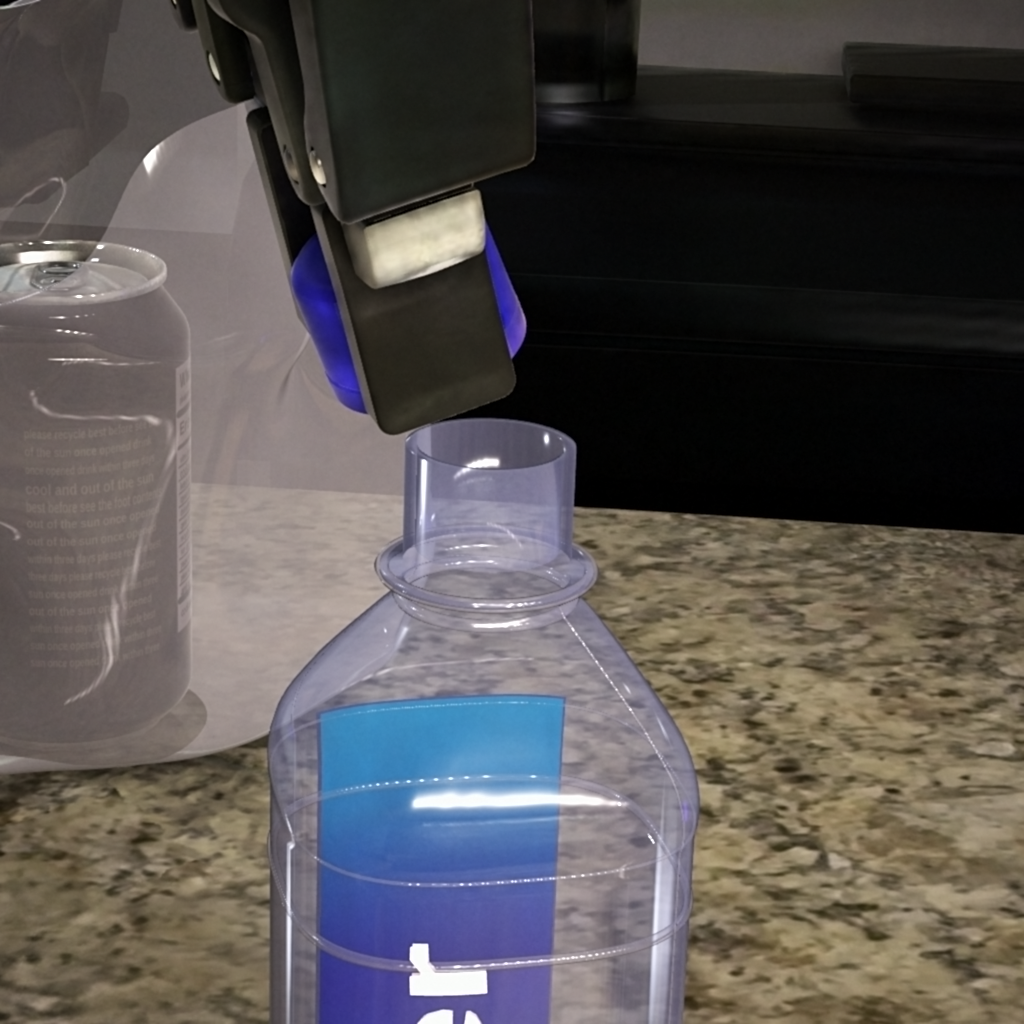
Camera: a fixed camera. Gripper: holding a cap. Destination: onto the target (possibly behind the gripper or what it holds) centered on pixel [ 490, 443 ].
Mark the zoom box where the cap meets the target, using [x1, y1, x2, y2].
[140, 240, 700, 800]
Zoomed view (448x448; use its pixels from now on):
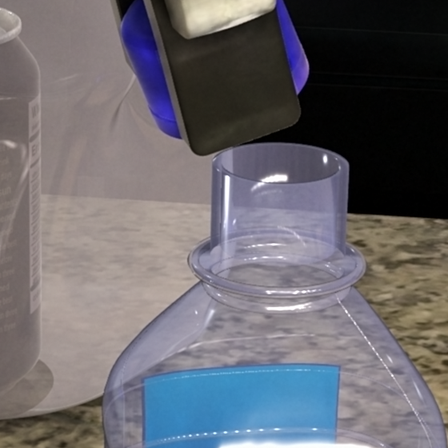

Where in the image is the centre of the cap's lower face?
(231, 92)

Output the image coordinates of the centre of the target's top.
(280, 163)

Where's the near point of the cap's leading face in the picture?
(236, 134)

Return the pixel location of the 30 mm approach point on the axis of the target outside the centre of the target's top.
(286, 4)

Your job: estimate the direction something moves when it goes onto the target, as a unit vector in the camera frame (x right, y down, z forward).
[-0.04, 0.94, 0.35]

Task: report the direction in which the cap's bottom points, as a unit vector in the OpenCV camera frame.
[0.32, 0.78, 0.54]

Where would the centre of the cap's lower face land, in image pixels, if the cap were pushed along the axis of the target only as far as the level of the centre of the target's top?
(230, 138)

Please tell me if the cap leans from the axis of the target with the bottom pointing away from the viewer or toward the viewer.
Away

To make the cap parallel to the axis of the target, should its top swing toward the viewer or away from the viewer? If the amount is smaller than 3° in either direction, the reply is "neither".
Away

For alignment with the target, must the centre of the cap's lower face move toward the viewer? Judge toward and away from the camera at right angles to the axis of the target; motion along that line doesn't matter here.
Yes

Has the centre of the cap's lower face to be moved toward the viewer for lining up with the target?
Yes

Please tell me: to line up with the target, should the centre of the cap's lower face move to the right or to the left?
Right

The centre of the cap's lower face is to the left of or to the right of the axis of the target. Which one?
Left

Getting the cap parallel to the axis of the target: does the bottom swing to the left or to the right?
Left

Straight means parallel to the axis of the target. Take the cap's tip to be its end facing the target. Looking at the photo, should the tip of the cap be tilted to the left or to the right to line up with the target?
To the left.
